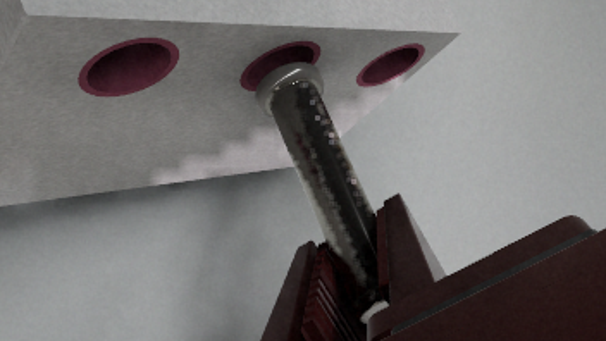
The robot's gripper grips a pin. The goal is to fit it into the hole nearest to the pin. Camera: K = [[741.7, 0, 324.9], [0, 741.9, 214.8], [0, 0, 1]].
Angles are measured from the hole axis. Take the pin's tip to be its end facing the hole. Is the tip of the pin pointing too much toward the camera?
No
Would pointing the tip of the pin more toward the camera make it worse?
No
